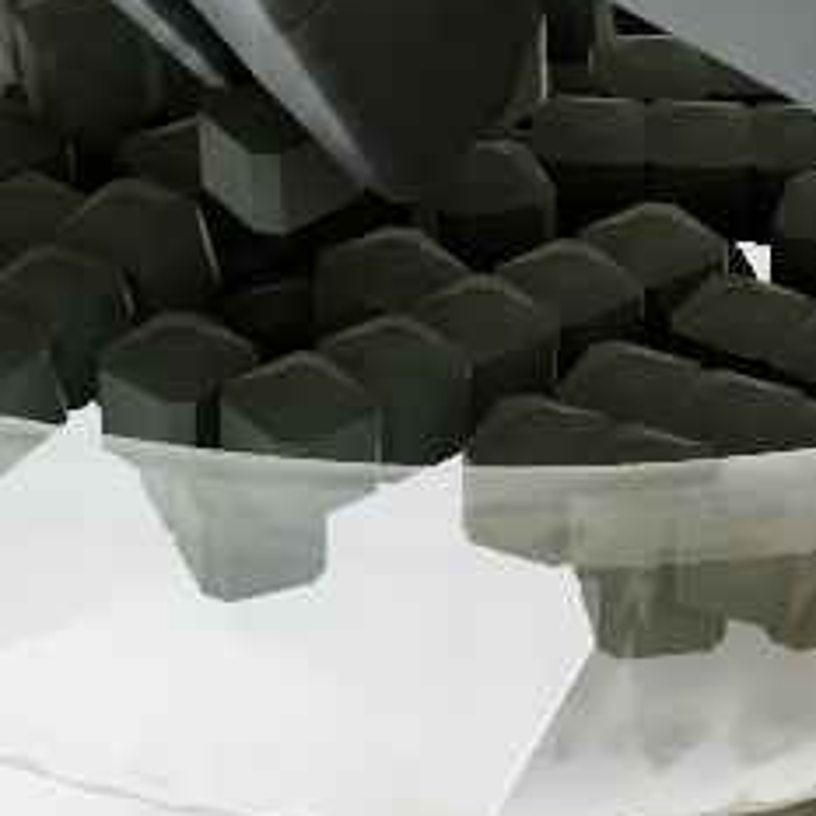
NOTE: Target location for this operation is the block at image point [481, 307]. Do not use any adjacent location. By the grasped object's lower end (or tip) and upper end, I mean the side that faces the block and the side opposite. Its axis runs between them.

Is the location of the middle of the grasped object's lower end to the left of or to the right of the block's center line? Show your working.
Lower end at (377, 139), block at (481, 307)
Gap along the axis ≈ 10.9 mm
Pushed straight on, it lands at (376, 276)
Its miss has a component of 105.3 px to the left
Scale that way ≈ 15.24 px/mm
Offset = 105.3 / 15.24 = 6.9 mm
Answer: Left
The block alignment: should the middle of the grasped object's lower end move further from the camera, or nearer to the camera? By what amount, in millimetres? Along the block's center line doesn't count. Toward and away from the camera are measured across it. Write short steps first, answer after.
Lower end at (377, 139), block at (481, 307)
Gap along the axis ≈ 10.9 mm
Pushed straight on, it lands at (376, 276)
Its miss has a component of 30.0 px further from the camera
Scale that way ≈ 8.6 px/mm
Offset = 30.0 / 8.6 = 3.5 mm
Answer: Nearer, 3.5 mm
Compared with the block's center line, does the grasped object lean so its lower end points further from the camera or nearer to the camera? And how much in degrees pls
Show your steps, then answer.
If it were straight, the grasped object would be seen about 57° from end-on
It's seen about 52° from end-on
Its upper end leans 57 - 52 = 5° nearer to the camera, so its lower end points further from the camera
Answer: Further, 5 deg
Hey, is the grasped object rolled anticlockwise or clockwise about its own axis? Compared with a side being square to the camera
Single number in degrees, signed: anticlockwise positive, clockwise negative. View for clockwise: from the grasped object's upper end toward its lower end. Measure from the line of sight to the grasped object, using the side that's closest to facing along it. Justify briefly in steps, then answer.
Across its lower end, its midline runs from (229, 209) to (520, 71)
Square to the camera, that would run from (198, 149) to (555, 129)
So it's rolled about 33° anticlockwise
Answer: 33
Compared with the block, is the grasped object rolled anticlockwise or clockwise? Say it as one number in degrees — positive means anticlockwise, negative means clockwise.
-2
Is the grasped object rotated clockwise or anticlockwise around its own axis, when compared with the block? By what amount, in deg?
Clockwise, 2 deg
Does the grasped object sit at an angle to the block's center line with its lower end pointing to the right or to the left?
Right
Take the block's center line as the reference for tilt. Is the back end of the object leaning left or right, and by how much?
Left, 3°
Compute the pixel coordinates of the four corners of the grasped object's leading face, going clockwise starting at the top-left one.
(192, 177), (482, 41), (559, 102), (267, 242)
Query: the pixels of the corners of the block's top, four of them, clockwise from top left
(207, 378), (660, 183), (742, 240), (288, 441)
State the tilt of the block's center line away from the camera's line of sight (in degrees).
55 deg
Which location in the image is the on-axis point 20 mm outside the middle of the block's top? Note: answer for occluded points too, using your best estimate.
(487, 50)
